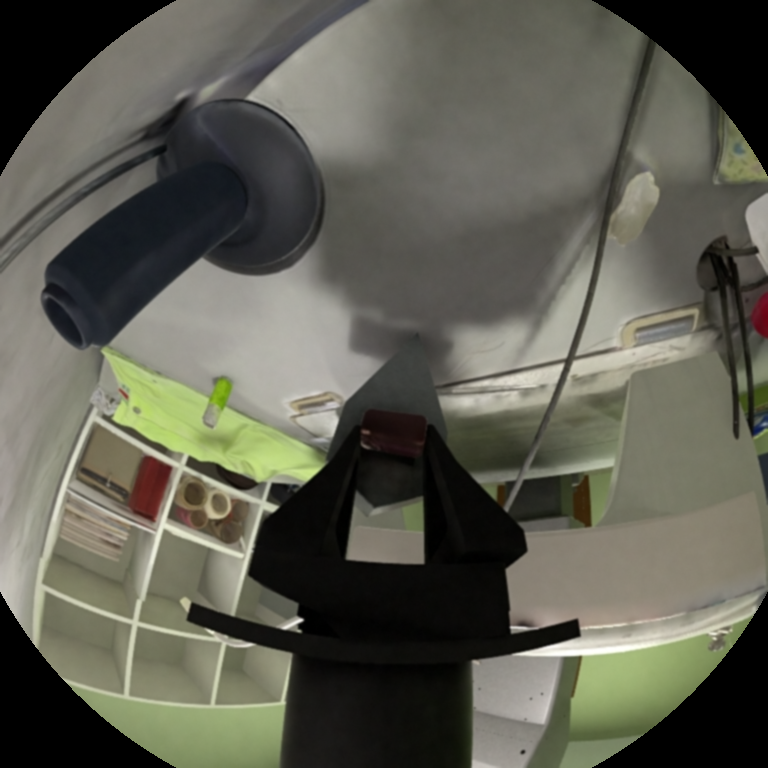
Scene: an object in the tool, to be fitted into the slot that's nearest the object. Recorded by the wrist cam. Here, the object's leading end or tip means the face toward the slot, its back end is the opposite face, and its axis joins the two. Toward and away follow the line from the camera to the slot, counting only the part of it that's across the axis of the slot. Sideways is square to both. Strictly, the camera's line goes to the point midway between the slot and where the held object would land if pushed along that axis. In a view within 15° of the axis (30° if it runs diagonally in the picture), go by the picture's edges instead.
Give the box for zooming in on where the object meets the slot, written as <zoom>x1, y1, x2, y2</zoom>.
<zoom>320, 390, 430, 500</zoom>
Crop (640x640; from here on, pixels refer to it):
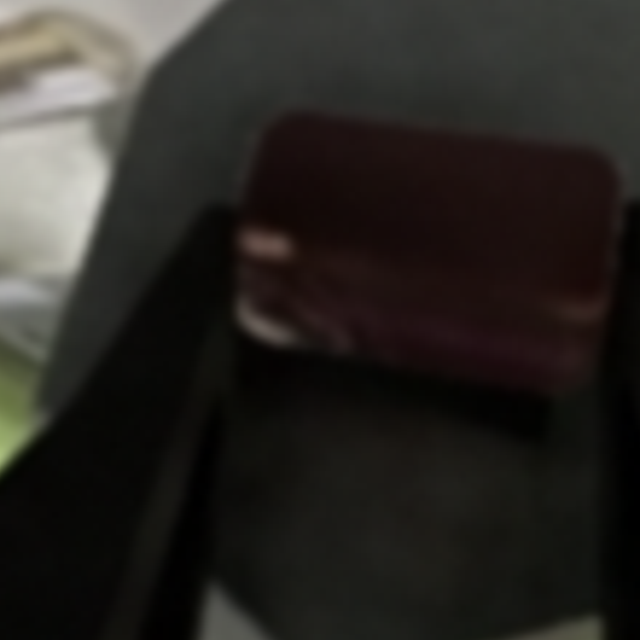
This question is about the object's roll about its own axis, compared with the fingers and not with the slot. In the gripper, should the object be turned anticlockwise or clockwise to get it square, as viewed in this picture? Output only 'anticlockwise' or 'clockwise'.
anticlockwise
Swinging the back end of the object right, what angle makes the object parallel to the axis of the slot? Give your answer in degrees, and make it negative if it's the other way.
14.7
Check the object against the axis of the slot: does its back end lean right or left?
left
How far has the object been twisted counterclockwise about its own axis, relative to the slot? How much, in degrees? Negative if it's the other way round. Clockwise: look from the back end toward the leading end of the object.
0.7
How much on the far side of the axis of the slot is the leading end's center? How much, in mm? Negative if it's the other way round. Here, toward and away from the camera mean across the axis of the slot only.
0
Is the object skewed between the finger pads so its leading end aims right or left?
right
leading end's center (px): (424, 301)
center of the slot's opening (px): (411, 323)
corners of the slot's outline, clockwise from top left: (257, 195), (600, 295), (569, 452), (210, 350)
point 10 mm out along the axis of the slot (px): (433, 284)
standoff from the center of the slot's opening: 5 mm
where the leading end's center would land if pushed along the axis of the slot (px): (413, 320)
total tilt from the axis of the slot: 16.1°
